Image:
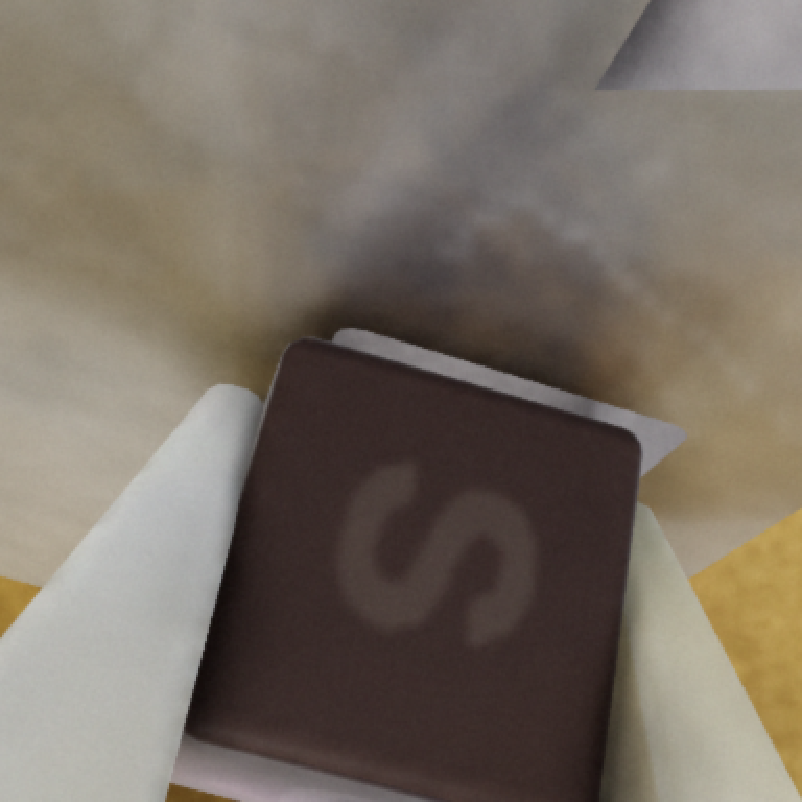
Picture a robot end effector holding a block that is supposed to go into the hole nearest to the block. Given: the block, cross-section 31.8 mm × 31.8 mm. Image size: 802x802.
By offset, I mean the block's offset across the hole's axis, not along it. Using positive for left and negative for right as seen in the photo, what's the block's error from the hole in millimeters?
+3.6 mm
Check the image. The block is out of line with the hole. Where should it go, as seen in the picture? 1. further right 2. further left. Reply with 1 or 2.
1
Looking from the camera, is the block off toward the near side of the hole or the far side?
Near side
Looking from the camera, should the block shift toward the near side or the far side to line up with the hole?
Far side
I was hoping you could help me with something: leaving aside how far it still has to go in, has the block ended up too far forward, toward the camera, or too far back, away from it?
forward
